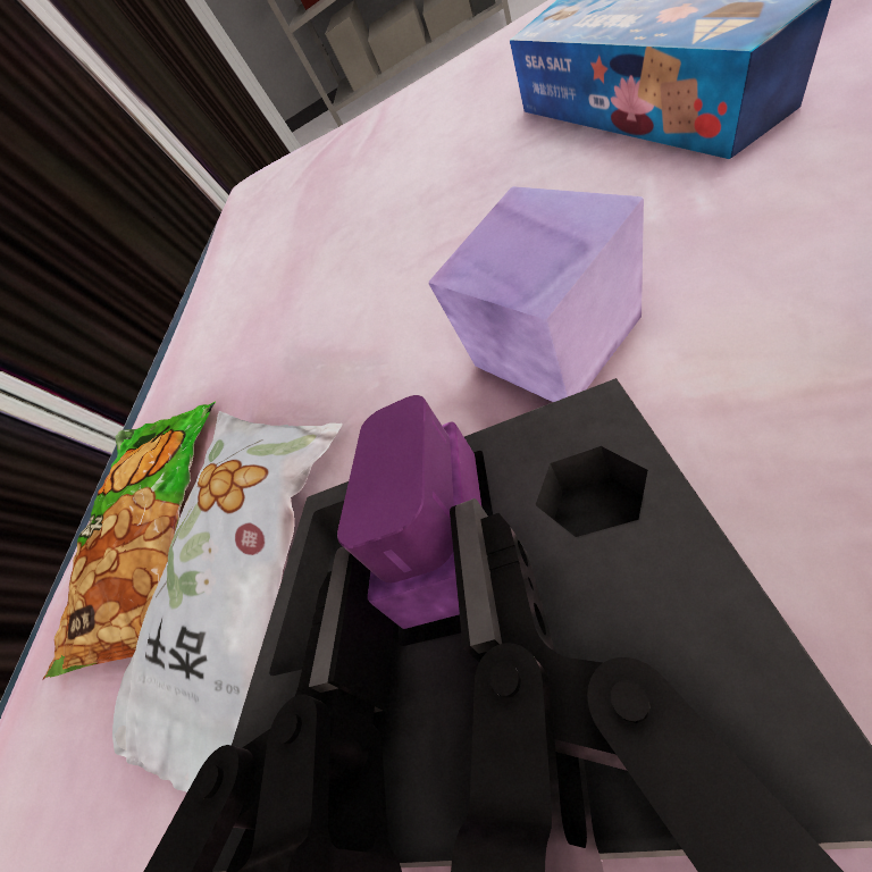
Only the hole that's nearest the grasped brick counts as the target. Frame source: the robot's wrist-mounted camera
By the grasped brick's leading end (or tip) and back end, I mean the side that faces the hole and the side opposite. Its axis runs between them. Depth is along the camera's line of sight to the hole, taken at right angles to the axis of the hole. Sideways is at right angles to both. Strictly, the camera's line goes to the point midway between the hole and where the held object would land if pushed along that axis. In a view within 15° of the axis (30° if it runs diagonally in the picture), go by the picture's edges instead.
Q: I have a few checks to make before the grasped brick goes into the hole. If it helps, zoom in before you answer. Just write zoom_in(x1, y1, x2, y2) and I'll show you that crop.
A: zoom_in(270, 350, 690, 770)
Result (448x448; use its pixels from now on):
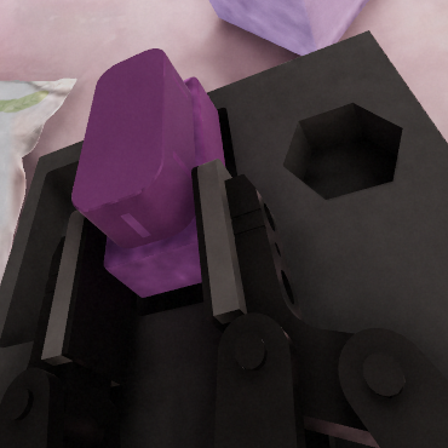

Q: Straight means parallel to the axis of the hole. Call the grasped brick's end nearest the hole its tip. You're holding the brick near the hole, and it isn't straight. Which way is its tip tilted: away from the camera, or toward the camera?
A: toward

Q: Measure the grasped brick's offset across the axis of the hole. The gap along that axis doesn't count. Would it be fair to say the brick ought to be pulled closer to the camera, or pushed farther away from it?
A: pulled

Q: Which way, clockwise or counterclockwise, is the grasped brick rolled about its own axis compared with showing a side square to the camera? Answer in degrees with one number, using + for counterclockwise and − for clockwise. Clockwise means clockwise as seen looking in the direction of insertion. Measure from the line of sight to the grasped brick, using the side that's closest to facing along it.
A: -29

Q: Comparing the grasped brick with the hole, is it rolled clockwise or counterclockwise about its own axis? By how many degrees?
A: 1° counterclockwise
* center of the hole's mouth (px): [188, 195]
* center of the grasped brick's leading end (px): [184, 189]
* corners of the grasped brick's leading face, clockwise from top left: [147, 135], [217, 108], [240, 272], [138, 299]
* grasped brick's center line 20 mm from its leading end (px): [153, 152]
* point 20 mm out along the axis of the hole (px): [158, 159]
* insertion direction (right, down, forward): [0.45, 0.67, 0.59]
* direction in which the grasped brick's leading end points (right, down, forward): [0.46, 0.68, 0.56]
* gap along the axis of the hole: 2 mm
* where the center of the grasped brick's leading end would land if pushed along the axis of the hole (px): [186, 191]
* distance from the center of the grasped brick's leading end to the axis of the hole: 2 mm
